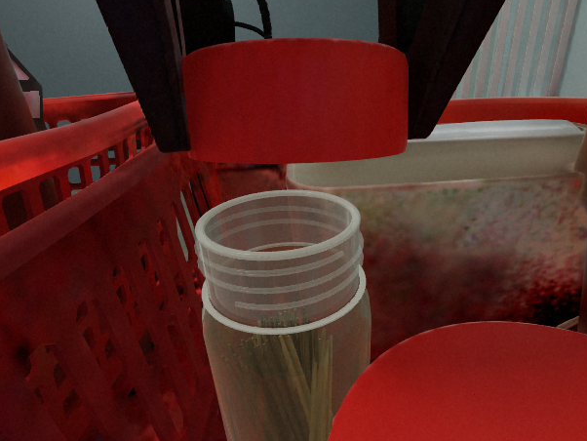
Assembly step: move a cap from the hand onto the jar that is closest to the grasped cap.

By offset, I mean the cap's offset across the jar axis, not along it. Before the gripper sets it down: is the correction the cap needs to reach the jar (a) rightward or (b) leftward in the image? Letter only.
b

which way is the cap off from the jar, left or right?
right

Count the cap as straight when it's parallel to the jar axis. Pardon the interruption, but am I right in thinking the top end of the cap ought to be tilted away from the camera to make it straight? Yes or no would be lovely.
No

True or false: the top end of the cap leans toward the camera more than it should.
False

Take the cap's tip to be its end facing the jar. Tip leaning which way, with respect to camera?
Toward the camera.

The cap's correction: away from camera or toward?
Toward the camera.

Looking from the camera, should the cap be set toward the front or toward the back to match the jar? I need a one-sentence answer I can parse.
It should be set toward the front.

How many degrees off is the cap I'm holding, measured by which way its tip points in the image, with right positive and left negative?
-1.9°
